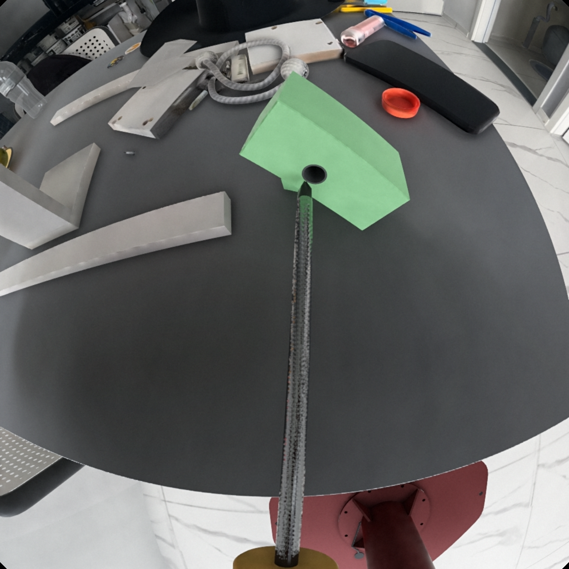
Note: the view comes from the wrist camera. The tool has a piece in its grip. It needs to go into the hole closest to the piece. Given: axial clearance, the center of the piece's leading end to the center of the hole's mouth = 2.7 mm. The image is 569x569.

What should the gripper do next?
Tilt the piece's rear end 5 degrees left, pivoting on its leading end. Shift the piece 3.4 mm right and 2.7 mm toward the camera. Then slide it straight in.
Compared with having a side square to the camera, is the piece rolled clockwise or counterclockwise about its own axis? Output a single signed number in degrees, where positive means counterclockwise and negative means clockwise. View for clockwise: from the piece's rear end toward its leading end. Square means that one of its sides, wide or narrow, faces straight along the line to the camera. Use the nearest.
-23
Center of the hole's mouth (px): (314, 174)
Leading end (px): (304, 182)
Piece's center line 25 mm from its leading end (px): (303, 225)
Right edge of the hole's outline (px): (325, 176)
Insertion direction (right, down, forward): [0.16, -0.86, 0.48]
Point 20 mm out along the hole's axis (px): (309, 206)
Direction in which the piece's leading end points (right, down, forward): [0.06, -0.86, 0.50]
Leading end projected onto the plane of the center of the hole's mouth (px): (305, 178)
